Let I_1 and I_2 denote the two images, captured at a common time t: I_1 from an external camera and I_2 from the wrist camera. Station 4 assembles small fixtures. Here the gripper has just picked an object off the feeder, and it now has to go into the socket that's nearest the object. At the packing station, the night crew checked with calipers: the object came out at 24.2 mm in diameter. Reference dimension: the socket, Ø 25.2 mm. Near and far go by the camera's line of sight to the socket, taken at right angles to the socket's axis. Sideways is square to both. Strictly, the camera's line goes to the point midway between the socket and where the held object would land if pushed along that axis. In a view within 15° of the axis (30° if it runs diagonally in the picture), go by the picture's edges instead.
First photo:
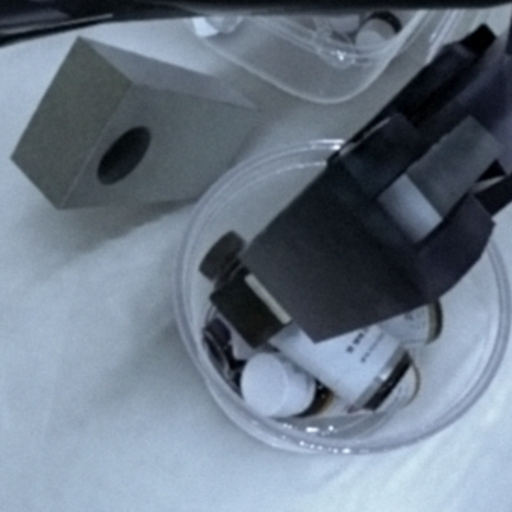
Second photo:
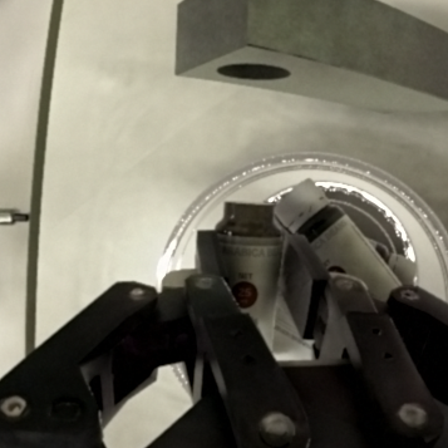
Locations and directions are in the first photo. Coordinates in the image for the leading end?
[217, 252]

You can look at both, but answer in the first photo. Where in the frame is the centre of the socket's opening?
[124, 156]

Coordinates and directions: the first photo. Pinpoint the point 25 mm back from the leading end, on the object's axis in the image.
[277, 300]

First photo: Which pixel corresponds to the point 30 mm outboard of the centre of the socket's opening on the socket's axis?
[187, 211]

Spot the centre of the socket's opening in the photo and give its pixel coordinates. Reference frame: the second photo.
[253, 72]

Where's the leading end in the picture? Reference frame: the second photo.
[249, 202]

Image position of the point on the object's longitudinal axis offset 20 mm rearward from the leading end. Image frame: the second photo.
[246, 258]

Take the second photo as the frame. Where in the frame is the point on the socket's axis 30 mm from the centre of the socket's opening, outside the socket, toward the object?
[250, 159]

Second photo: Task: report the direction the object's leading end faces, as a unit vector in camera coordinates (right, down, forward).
[0.04, -0.98, -0.19]

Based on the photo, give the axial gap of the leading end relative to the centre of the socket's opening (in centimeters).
4.48

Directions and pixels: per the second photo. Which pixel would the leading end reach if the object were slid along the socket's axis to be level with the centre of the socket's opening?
[254, 76]

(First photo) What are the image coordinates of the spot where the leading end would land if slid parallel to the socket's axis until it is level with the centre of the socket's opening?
[122, 169]

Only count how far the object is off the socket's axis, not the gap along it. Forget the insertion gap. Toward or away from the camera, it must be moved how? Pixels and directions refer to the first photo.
Toward the camera

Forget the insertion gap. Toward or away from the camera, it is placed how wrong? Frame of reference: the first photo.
Too far away from the camera

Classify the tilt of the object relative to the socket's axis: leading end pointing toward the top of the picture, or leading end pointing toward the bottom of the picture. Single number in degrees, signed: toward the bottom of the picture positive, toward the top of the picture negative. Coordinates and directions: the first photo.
0
